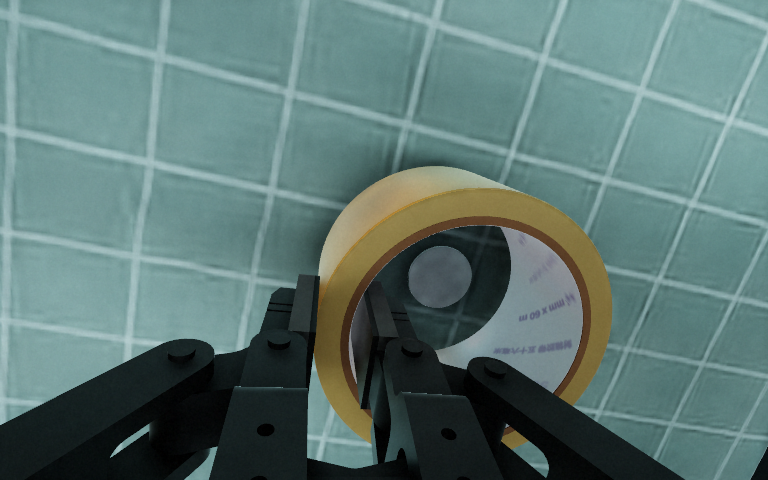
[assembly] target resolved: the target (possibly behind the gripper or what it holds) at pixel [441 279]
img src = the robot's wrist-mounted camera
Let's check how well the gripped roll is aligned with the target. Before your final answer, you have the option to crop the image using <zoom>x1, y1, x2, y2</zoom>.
<zoom>270, 100, 610, 440</zoom>
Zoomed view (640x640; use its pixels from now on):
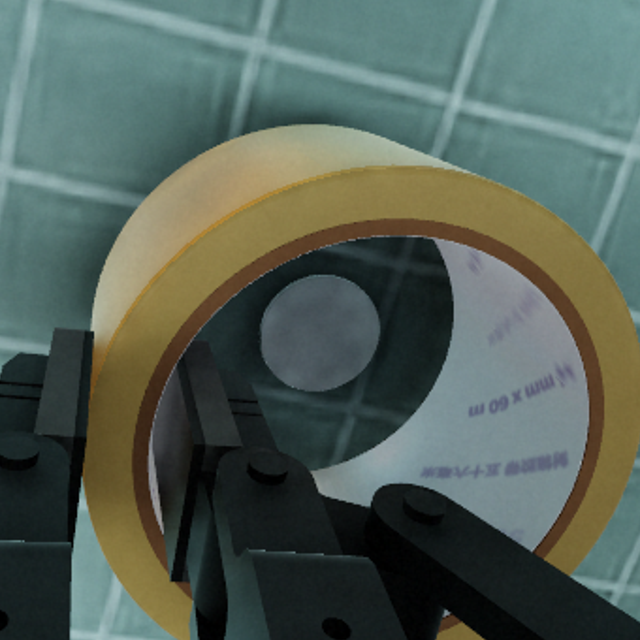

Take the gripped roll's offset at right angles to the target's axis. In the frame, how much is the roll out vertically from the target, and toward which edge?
2.2 mm, toward the top edge

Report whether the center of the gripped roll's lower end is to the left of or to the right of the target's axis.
left

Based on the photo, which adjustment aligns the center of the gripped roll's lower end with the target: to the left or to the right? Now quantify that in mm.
right, 5.8 mm

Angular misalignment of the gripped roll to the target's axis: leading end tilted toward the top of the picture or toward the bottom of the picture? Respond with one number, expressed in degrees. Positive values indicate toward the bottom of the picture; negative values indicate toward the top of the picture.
-0.5

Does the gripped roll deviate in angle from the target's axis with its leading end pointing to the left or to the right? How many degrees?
right, 0.3°

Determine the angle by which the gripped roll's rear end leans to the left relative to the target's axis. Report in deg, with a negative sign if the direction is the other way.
0.3

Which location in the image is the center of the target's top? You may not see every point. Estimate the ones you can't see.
(323, 338)

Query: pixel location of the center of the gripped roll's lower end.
(299, 331)

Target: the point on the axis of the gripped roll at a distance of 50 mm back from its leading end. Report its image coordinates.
(367, 441)

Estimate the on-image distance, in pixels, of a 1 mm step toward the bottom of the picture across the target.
4.0

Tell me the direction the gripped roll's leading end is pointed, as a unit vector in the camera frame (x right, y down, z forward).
[-0.12, -0.29, 0.95]

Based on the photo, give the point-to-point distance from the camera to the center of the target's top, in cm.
18.1 cm

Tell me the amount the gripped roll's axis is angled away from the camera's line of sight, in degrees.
25.5°

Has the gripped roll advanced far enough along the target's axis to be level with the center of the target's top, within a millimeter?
yes

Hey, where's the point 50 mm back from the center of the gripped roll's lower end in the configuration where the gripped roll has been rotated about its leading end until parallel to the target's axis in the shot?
(369, 439)

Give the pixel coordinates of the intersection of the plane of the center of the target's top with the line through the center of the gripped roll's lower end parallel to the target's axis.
(299, 330)

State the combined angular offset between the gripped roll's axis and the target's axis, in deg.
0.5°
